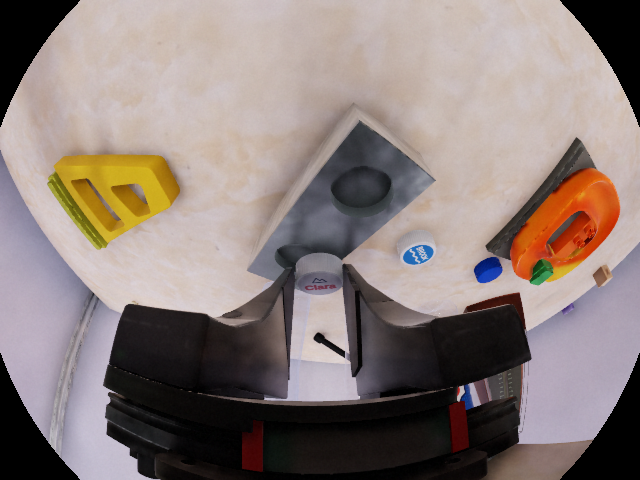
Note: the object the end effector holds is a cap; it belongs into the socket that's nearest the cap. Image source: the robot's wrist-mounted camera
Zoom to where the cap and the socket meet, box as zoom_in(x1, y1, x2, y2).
zoom_in(220, 220, 390, 390)
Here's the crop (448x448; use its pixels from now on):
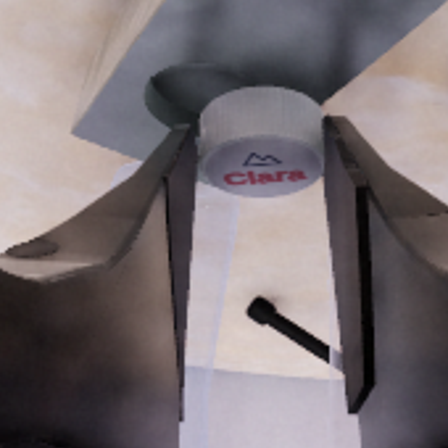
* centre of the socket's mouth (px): (205, 103)
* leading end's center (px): (262, 124)
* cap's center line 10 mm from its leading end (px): (263, 159)
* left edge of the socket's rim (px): (143, 97)
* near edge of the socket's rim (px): (206, 63)
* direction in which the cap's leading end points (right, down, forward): [-0.02, -0.75, 0.66]
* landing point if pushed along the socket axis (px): (263, 110)
